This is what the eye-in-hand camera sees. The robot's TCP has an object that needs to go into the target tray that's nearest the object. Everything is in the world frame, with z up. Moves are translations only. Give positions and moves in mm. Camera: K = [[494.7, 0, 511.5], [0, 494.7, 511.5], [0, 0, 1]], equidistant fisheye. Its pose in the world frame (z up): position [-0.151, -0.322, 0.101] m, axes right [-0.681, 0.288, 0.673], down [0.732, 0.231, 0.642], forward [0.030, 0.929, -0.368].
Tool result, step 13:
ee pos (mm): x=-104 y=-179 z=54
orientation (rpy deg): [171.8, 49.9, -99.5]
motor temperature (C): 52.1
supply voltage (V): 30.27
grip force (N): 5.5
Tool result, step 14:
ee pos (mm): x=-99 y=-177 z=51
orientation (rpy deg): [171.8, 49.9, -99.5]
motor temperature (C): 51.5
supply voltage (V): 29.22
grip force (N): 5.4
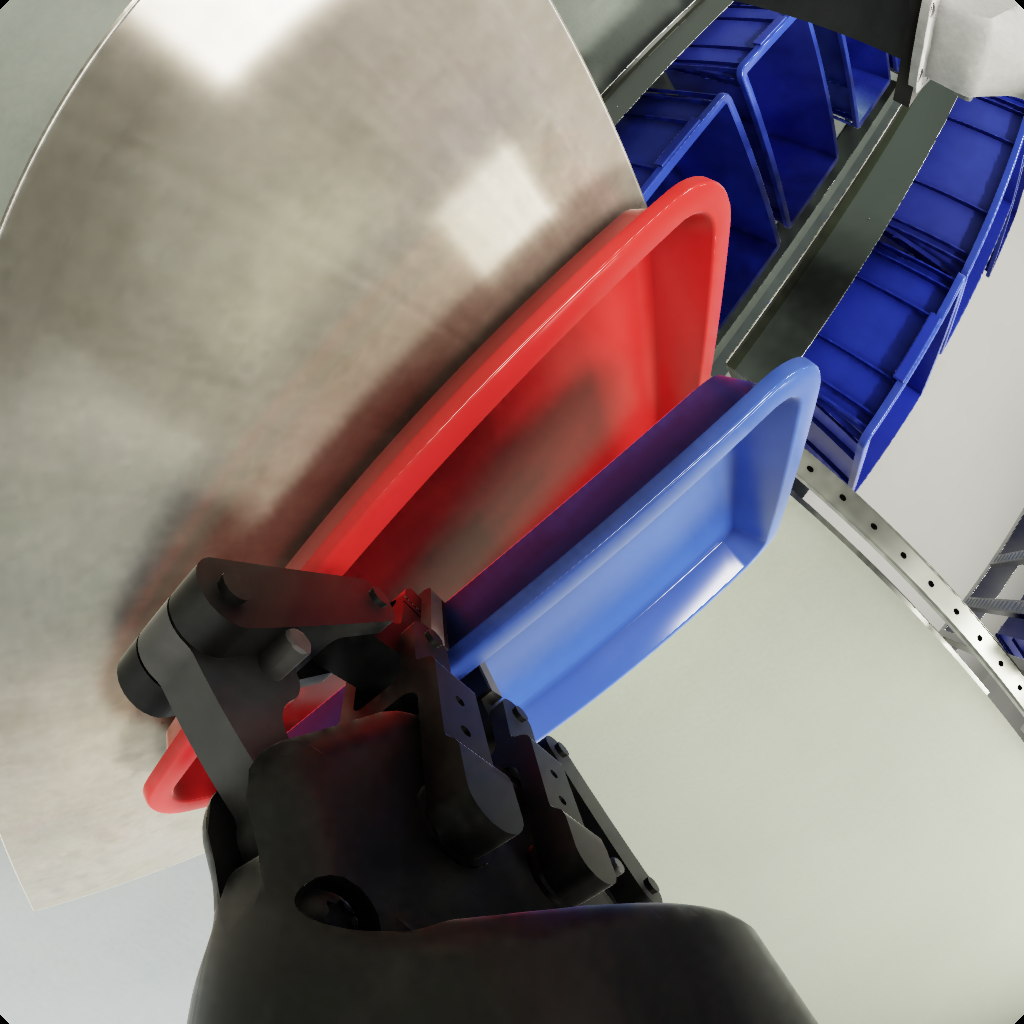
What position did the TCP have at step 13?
x=-104 y=-179 z=54
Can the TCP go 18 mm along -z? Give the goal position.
x=-99 y=-177 z=33
